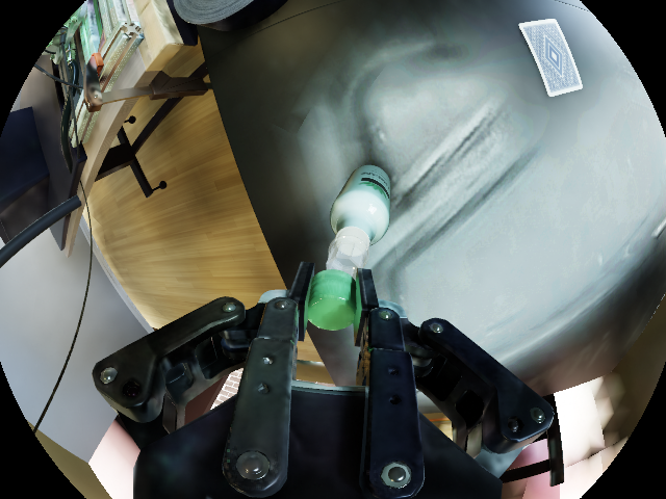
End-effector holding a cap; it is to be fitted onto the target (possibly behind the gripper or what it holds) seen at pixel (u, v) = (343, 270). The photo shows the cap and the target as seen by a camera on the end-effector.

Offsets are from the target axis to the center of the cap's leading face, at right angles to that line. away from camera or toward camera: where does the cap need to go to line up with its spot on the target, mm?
toward camera, 3 mm
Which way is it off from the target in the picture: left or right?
Left
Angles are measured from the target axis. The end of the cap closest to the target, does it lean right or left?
It leans left.
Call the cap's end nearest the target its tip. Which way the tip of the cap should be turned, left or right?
It should be turned to the right.
